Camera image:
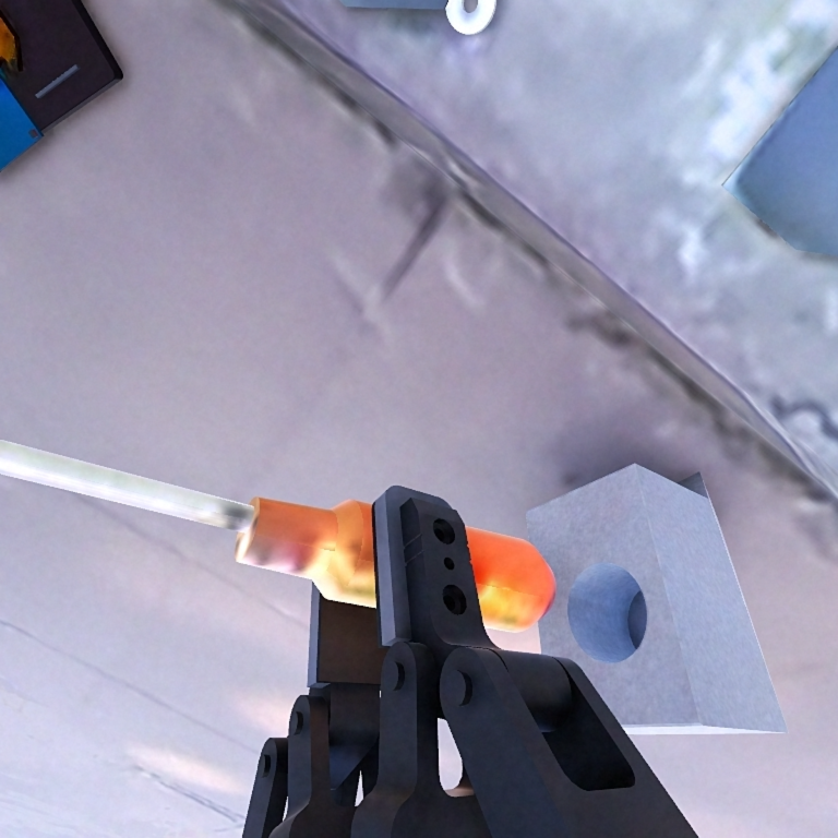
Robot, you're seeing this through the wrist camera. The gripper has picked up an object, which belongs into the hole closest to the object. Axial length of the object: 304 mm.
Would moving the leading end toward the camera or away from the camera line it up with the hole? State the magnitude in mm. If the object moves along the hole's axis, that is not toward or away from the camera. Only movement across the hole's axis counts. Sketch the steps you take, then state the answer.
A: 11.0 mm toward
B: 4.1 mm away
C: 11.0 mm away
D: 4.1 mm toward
Leading end at x=535, y=588, hole at x=604, y=610
Gap along the axis ≈ 21.3 mm
Pushed straight in, it lands at x=578, y=599
Its miss has a component of 27.4 px away from the camera
Scale that way ≈ 2.5 px/mm
Offset = 27.4 / 2.5 = 11.0 mm
Answer: A

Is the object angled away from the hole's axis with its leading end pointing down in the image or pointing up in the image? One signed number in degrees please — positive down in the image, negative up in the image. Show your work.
Leading end at x=535, y=588
50 mm back along its center line: x=410, y=560
If it were straight, that would be at x=410, y=557
The difference has a component of 3.5 px down in the image
At about 3.68 px/mm, that's 3.5 / 3.68 = 1.0 mm
Its back end leans asin(1.0 / 50) = 1° that way, so its leading end points up in the image
Answer: -1

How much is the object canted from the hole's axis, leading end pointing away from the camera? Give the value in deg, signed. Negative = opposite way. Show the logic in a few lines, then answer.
Leading end at x=535, y=588
50 mm back along its center line: x=410, y=560
If it were straight, that would be at x=410, y=557
The difference has a component of 0.1 px toward the camera
At about 1.88 px/mm, that's 0.1 / 1.88 = 0.1 mm
Its back end leans asin(0.1 / 50) = 0° that way
Answer: 0
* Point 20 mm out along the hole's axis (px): x=563, y=600
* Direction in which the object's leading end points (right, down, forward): [0.82, 0.32, 0.47]
